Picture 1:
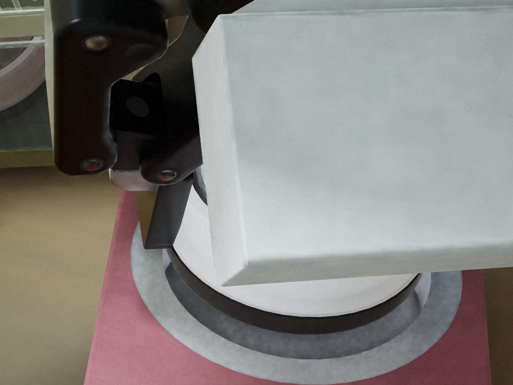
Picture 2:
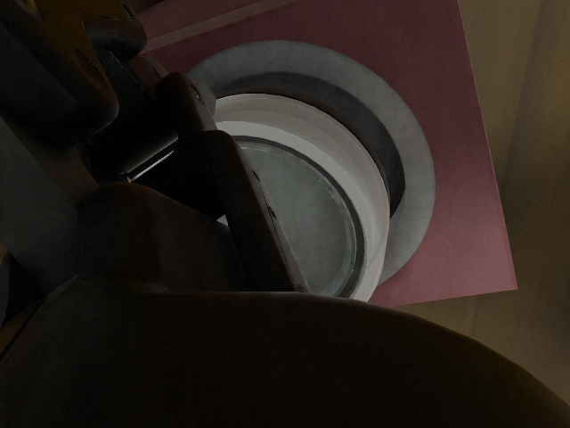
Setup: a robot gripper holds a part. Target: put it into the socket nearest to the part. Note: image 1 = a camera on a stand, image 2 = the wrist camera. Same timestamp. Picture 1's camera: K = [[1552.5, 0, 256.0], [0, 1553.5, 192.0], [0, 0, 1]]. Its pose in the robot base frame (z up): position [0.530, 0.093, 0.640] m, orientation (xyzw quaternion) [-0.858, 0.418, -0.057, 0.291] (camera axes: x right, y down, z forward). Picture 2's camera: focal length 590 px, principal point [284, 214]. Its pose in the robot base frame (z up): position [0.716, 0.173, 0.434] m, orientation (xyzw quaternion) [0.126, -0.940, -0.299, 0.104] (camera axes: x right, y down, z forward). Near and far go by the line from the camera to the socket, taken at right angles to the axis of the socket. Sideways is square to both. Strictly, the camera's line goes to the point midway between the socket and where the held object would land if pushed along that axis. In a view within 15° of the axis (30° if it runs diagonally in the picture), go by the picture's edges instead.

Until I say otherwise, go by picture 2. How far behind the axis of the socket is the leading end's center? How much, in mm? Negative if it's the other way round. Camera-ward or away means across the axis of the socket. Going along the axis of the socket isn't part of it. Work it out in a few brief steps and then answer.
Picture 2: leading end at [273, 197], socket at [285, 187]
Picture 1: leading end at [294, 242], socket at [297, 260]
Let g be the gap along the axis, d the offset away from picture 2's camera, and s the offset to the right in picture 2
s ≈ -1.8 mm
In picture 2 it looks 4.4 mm out along the axis: 0.5 g + 0.86 d + 0.01 s = 4.4
In picture 1 it looks 4.6 mm out along the axis: 0.73 g + 0.43 d - 0.52 s = 4.6
Solving: g = 3.0 mm, d = 3.4 mm
Answer: 3.4

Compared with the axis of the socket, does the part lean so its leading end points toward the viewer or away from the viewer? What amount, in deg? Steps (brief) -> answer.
Leading end at [273, 197]
10 mm back along its center line: [265, 213]
If it were straight, that would be at [265, 213]
The difference has a component of 0.1 px toward the viewer
At about 2.86 px/mm, that's 0.1 / 2.86 = 0.0 mm
Its rear end leans asin(0.0 / 10) = 0° that way
Answer: 0°

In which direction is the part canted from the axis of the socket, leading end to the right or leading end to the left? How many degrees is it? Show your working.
Leading end at [273, 197]
10 mm back along its center line: [265, 213]
If it were straight, that would be at [265, 213]
The difference has a component of 0.2 px to the left
At about 3.42 px/mm, that's 0.2 / 3.42 = 0.1 mm
Its rear end leans asin(0.1 / 10) = 1° that way, so its leading end points to the right
Answer: 1° right

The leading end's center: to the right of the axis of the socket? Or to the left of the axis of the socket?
Left
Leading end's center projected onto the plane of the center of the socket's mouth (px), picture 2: [276, 193]
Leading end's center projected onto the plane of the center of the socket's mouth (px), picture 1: [293, 250]

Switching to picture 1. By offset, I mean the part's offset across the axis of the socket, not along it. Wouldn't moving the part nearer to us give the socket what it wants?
Yes

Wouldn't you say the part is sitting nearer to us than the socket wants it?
No
